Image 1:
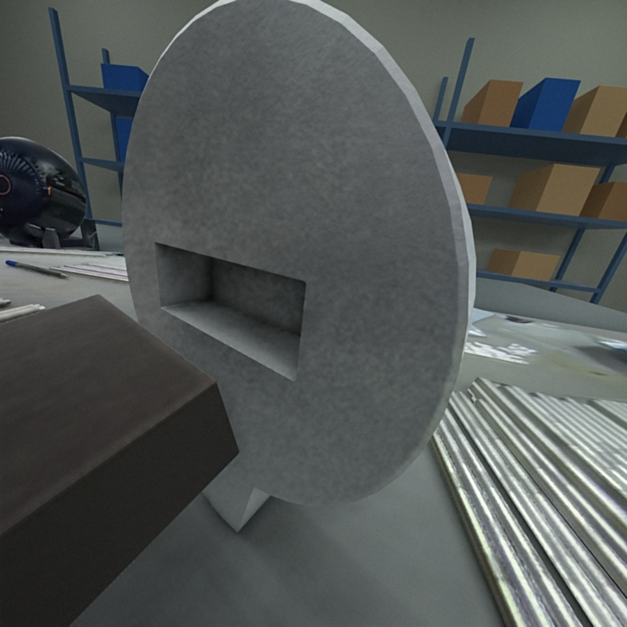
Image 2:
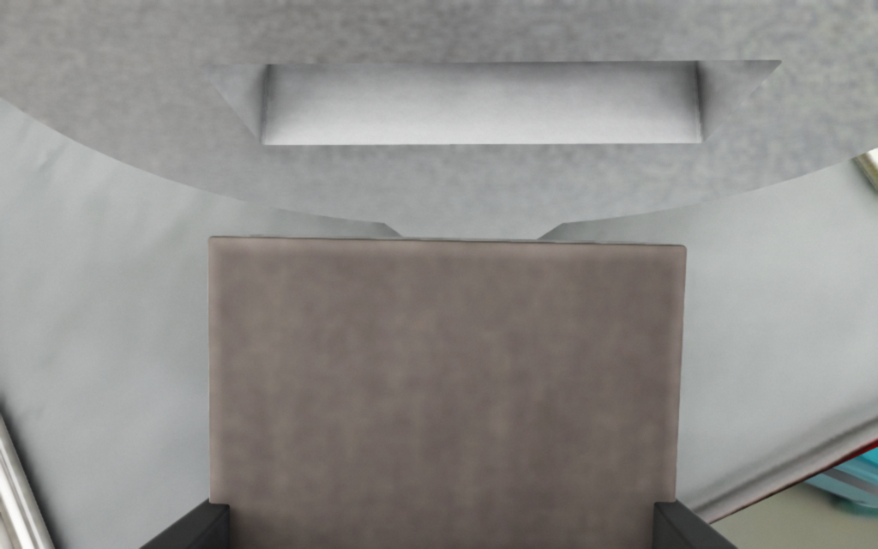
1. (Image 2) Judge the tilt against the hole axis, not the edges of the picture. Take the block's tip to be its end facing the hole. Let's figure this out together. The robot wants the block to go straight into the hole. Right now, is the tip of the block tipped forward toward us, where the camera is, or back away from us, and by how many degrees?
Forward toward us, 14.3 degrees.

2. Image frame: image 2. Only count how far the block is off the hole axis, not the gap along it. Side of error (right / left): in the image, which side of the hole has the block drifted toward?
Left

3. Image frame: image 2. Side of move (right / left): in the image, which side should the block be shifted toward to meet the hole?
Right

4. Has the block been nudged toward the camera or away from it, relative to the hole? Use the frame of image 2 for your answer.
Away from it

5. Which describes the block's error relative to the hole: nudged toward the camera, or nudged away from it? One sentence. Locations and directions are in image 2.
It's nudged away from the camera.

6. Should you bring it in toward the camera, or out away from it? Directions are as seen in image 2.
In toward the camera
